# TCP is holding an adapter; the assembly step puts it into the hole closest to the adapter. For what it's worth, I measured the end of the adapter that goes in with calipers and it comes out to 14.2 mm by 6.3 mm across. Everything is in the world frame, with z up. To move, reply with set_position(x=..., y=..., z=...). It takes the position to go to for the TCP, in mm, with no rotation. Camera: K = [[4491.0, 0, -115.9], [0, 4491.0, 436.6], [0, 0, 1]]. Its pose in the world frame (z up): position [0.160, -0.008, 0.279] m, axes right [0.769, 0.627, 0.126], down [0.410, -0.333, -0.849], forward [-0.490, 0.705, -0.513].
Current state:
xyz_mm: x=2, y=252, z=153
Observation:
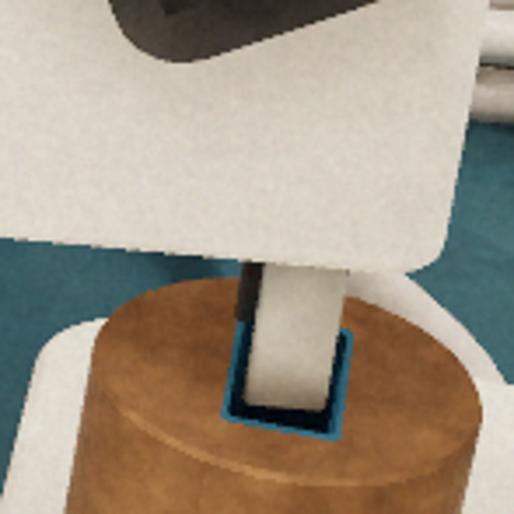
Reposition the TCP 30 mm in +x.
set_position(x=32, y=252, z=153)
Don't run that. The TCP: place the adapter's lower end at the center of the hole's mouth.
set_position(x=2, y=254, z=151)
